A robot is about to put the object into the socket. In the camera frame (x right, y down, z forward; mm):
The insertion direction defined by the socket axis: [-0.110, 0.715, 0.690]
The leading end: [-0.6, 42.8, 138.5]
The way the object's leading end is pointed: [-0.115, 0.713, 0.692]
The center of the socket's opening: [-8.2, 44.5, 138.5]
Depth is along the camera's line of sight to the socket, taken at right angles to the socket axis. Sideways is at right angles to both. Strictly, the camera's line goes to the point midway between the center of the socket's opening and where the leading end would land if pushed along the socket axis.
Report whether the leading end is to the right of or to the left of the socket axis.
Right
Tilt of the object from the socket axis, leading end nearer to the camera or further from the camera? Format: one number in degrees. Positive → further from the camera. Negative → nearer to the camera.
0
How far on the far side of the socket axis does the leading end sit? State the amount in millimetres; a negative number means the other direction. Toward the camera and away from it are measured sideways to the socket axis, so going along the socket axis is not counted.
+2
